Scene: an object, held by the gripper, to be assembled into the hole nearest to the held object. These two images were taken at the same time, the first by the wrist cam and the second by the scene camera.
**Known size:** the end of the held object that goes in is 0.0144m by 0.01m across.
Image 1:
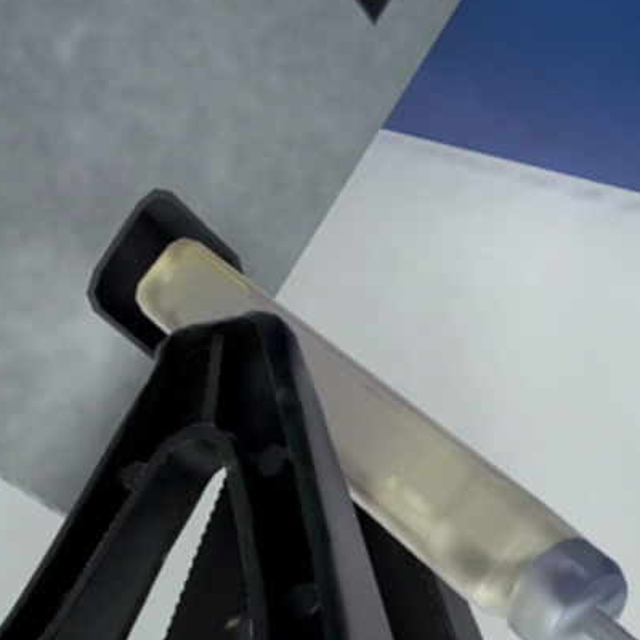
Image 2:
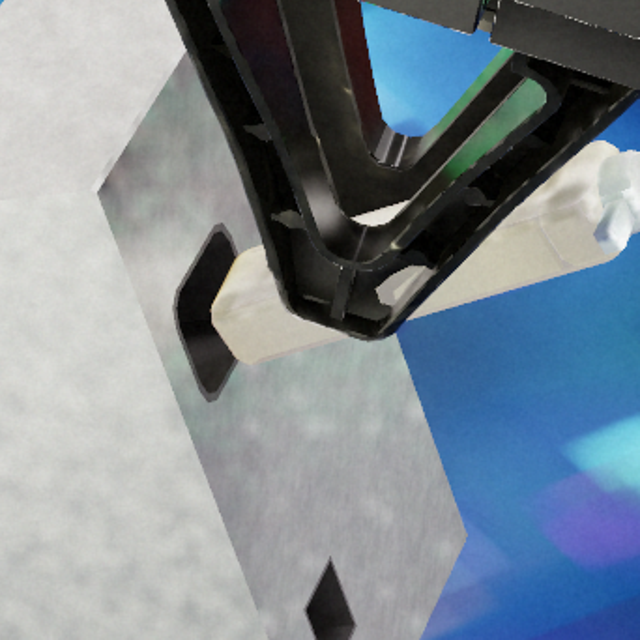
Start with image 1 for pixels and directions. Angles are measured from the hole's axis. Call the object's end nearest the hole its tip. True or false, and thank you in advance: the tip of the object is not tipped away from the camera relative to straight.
False
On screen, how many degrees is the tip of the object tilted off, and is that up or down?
12°, up
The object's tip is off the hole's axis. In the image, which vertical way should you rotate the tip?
Down
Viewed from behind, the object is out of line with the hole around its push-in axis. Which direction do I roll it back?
Clockwise
